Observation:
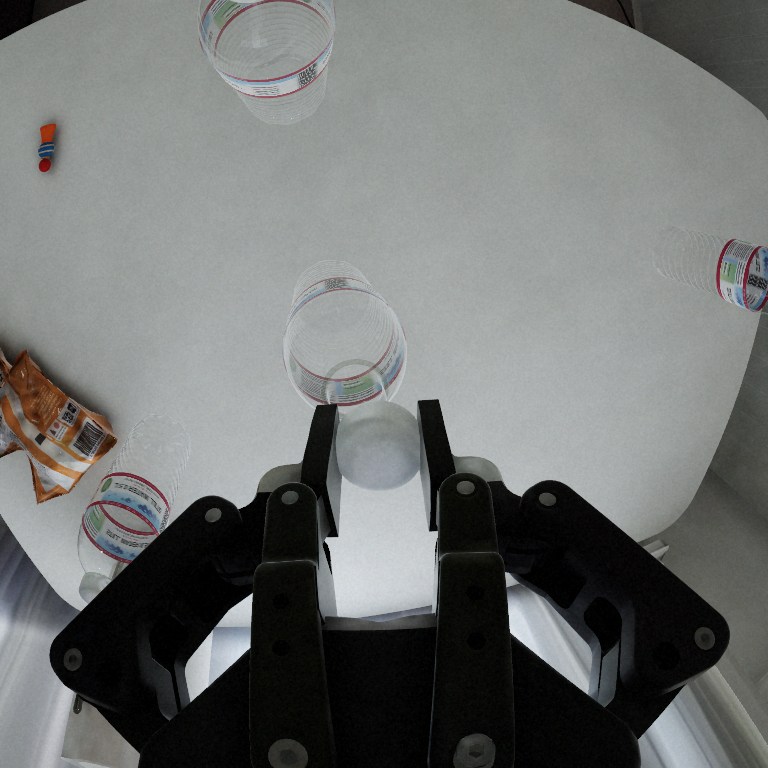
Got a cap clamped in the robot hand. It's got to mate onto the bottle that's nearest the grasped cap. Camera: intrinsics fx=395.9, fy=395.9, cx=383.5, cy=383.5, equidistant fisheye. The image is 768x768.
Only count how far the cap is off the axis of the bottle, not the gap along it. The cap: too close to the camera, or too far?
Too far

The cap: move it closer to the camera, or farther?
Closer

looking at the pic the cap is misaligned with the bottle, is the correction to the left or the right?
to the left

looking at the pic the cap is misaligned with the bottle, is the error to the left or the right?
to the right

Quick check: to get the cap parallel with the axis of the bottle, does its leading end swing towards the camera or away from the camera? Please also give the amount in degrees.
7 degrees towards

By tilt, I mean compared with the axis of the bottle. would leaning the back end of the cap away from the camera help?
yes

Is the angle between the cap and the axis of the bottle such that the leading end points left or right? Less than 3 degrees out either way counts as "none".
right

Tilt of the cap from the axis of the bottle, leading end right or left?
right

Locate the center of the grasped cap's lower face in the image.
[378, 439]

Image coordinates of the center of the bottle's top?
[358, 403]

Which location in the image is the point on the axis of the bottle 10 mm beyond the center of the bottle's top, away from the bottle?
[361, 416]

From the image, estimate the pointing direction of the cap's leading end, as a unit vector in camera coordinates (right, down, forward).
[-0.01, -0.36, 0.93]

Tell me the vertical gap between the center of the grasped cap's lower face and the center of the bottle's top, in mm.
25.5

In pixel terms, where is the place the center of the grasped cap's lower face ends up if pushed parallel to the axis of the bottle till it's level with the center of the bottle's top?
[367, 402]
